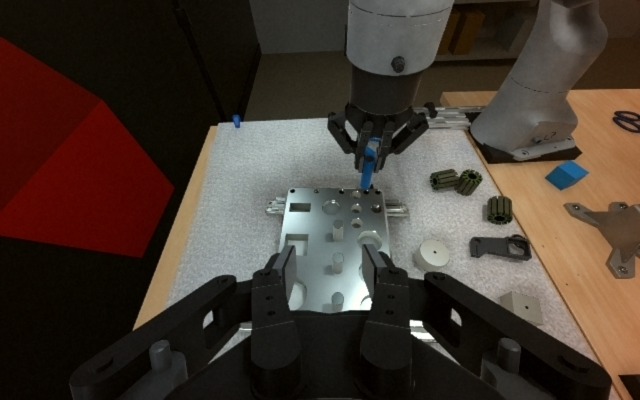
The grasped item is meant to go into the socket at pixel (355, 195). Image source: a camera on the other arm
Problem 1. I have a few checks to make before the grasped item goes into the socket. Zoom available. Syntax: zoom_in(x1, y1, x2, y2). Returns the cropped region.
zoom_in(320, 140, 420, 240)
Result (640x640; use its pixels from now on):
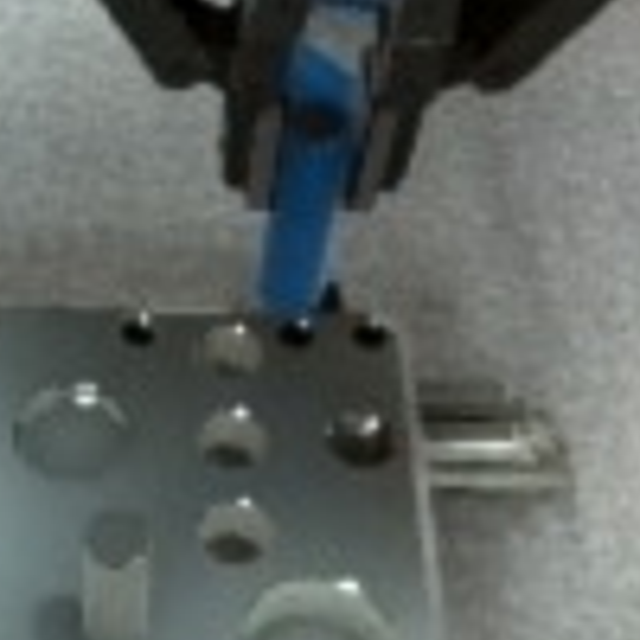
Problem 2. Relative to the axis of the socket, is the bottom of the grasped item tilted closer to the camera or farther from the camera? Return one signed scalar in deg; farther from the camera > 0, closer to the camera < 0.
-1
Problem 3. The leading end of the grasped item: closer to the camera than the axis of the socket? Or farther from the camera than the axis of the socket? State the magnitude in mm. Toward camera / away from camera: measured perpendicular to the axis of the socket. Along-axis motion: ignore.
Unclear from this view: probably between 4.0 mm closer and 6.0 mm farther. I'd look again from closer, or from another side.
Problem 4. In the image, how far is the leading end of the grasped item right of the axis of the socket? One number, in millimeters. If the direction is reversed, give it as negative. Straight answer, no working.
13.5
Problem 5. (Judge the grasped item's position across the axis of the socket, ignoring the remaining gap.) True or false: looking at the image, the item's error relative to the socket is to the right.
True
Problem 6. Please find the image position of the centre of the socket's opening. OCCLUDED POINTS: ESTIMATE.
(228, 353)
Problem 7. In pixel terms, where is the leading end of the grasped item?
(287, 290)
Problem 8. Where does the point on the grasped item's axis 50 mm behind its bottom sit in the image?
(310, 160)
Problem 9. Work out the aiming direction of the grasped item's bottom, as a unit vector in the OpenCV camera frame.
[0.04, 0.60, 0.80]
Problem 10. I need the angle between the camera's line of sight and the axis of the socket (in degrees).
37°
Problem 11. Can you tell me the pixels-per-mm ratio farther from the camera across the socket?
2.8
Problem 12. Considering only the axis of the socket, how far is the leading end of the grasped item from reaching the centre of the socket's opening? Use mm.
Hard to tell from this far: roughly 0 to 32 mm. A closer look would settle it.
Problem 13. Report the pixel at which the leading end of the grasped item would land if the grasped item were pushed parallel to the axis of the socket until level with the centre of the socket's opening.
(277, 347)
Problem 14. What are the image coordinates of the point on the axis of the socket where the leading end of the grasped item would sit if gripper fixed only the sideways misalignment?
(236, 296)
